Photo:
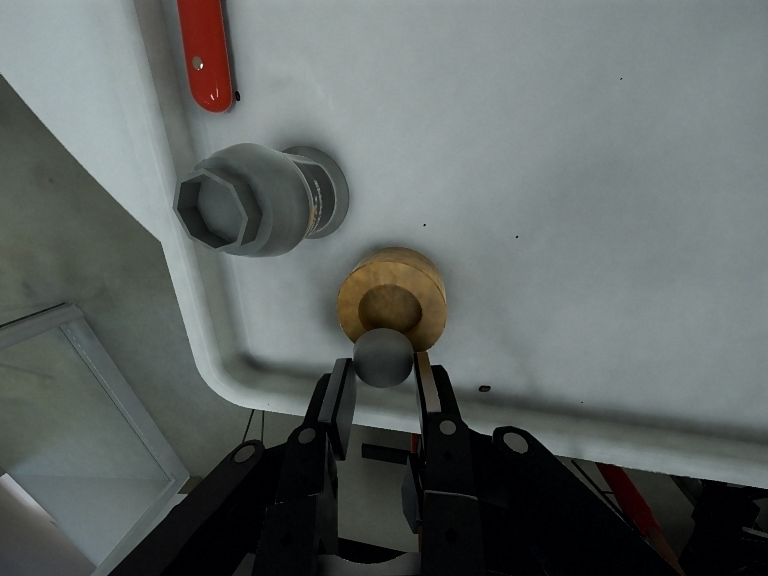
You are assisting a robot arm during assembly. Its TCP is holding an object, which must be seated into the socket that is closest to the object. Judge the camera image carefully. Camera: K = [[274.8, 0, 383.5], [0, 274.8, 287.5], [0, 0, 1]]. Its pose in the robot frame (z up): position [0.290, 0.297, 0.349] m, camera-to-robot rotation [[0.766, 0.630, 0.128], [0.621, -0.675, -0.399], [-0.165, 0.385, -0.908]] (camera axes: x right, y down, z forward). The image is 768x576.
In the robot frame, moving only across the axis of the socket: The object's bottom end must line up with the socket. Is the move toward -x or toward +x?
-x
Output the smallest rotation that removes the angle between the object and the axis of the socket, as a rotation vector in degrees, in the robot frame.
[5, -6, 0]
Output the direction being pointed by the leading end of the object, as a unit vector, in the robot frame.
[-0.11, -0.08, -0.99]
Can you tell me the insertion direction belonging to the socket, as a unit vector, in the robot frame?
[0.00, 0.00, -1.00]
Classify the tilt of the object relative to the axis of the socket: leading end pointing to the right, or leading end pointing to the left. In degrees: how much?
7.8° left
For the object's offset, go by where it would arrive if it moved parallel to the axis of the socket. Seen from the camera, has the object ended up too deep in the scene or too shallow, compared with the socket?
Too deep
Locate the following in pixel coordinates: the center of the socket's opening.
(389, 314)
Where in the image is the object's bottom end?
(383, 354)
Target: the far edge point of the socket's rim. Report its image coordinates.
(382, 340)
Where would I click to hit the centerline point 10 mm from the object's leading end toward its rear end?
(382, 367)
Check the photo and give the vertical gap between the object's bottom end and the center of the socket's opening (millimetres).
5
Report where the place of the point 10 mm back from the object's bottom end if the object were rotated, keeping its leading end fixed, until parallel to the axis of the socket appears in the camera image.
(379, 367)
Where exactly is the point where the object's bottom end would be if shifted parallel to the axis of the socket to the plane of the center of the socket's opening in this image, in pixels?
(384, 348)
